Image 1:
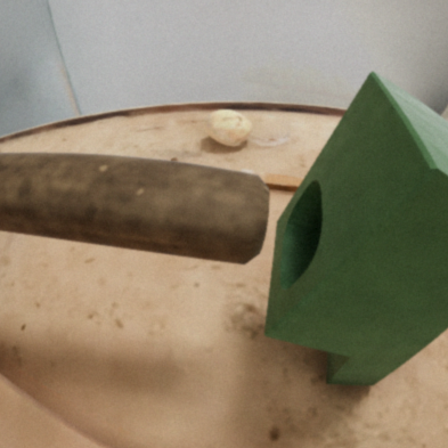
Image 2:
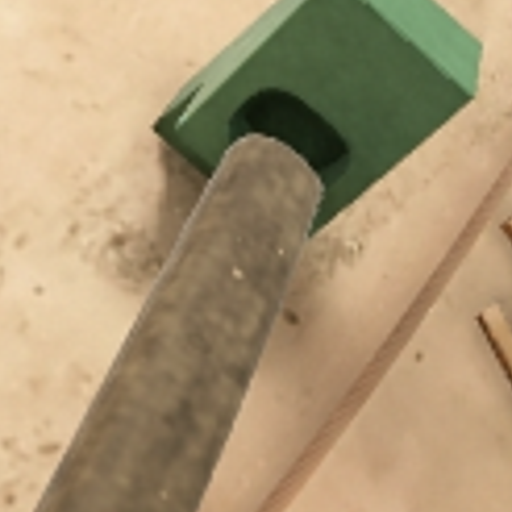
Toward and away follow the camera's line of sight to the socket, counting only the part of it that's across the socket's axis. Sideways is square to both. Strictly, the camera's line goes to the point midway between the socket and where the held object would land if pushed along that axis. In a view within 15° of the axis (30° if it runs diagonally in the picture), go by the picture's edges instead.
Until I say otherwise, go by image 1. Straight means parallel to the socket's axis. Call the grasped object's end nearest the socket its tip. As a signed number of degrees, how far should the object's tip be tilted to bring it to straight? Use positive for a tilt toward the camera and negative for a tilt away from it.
-4°
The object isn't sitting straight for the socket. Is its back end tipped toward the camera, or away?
Away
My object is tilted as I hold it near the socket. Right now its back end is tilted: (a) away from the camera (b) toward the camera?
a
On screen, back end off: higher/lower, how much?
Lower, 10°
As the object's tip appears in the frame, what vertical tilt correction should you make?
Tip tilted down
